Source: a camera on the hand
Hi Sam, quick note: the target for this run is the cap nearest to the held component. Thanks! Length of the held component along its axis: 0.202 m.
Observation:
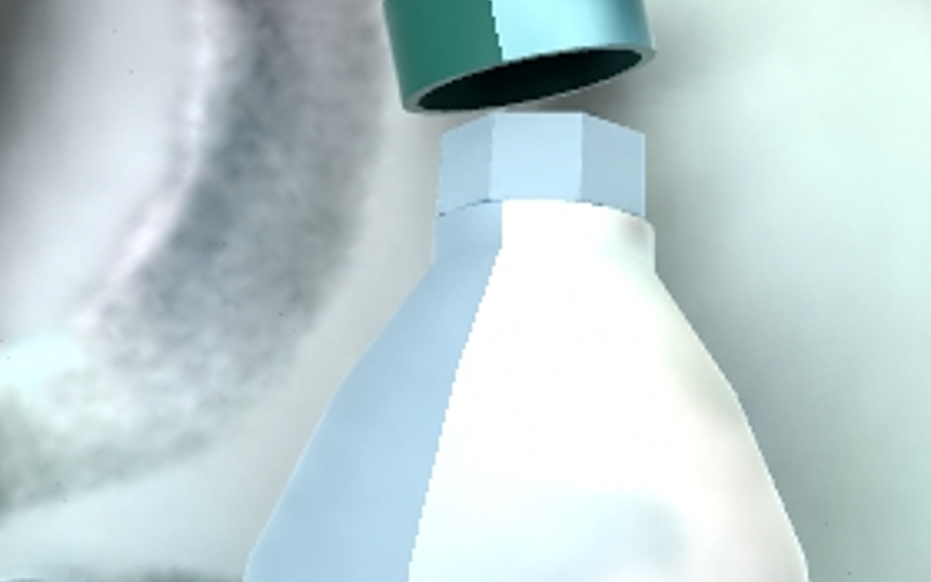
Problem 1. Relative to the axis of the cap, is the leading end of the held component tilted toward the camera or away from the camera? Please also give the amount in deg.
13 degrees away
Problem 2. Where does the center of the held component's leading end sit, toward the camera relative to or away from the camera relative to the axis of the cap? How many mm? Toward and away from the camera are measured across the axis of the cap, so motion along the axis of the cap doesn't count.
Can't tell exactly from this view: probably between 2.0 mm toward and 9.0 mm away. I'd look again from closer, or from another side.
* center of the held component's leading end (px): (547,147)
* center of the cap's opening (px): (531,82)
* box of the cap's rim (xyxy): [417, 48, 641, 111]
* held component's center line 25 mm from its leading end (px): (540,330)
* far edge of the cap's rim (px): (535,100)
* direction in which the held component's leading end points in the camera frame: [0.00, -0.95, 0.32]
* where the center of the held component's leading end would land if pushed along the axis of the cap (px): (534,88)
